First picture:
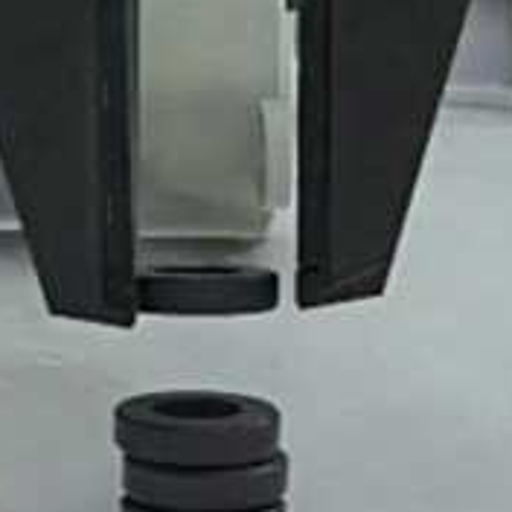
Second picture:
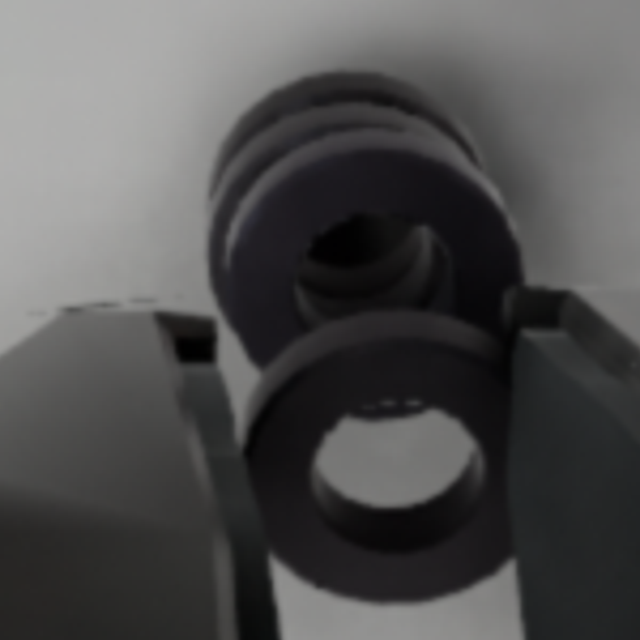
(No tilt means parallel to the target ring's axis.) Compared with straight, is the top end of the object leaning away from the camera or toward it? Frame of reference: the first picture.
Away
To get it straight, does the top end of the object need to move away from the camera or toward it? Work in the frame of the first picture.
Toward
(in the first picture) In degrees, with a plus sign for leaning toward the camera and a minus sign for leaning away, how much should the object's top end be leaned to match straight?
+5°
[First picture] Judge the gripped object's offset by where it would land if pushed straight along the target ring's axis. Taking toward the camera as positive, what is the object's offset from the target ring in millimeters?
-2.5 mm
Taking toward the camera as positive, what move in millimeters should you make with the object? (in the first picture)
2.5 mm
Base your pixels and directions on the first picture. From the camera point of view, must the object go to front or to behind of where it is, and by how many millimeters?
To front, 2.5 mm
